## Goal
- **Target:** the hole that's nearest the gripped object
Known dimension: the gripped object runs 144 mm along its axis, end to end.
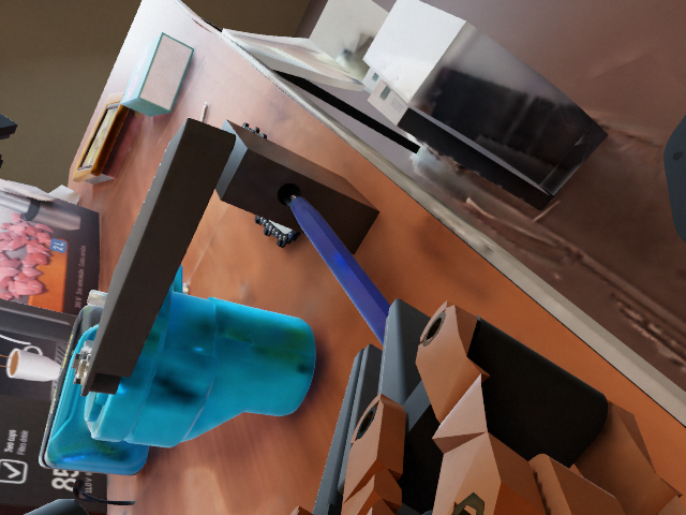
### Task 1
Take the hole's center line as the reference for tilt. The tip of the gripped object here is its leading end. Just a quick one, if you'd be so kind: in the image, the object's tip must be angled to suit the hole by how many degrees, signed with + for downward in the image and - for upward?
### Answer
+3°

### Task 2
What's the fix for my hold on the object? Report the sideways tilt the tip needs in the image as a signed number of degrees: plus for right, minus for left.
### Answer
3°
